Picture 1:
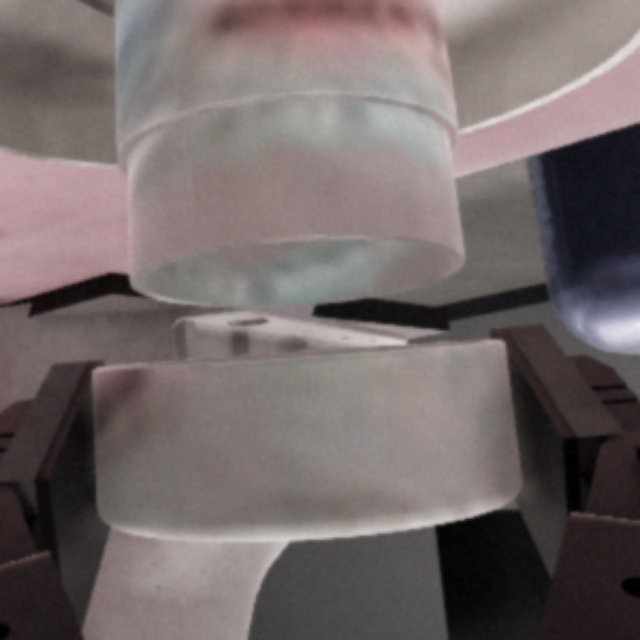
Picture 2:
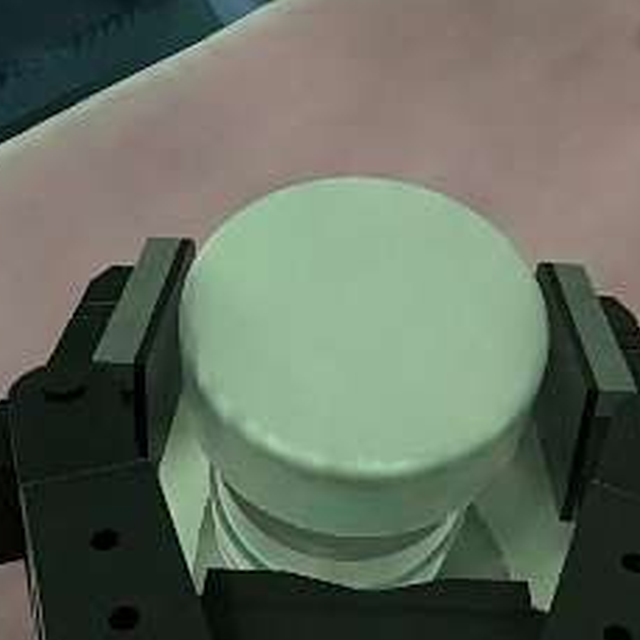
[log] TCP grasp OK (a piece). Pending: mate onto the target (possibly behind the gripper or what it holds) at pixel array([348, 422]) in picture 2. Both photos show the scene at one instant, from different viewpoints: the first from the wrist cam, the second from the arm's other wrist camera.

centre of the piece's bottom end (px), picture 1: (297, 353)
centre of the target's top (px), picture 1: (296, 277)
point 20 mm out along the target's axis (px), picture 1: (308, 431)
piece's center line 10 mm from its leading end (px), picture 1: (303, 430)
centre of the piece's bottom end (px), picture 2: (358, 375)
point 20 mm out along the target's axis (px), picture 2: (357, 369)
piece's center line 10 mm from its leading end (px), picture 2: (363, 338)
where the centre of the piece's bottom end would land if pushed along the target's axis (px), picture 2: (354, 399)
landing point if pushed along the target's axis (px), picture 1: (291, 284)
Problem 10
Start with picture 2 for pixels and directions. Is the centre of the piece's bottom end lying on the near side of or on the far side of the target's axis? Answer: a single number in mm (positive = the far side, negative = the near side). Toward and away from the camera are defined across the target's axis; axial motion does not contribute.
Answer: 4.3
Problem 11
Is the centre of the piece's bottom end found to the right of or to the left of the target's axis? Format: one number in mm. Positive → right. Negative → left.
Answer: 0.4
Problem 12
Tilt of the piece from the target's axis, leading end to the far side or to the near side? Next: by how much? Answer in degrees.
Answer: 8 deg to the near side
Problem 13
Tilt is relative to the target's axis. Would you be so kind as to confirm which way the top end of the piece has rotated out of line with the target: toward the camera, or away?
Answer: Away
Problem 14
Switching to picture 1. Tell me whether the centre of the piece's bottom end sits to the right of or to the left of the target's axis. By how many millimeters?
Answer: 0.8 mm left
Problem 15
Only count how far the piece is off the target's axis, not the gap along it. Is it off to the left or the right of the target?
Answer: left
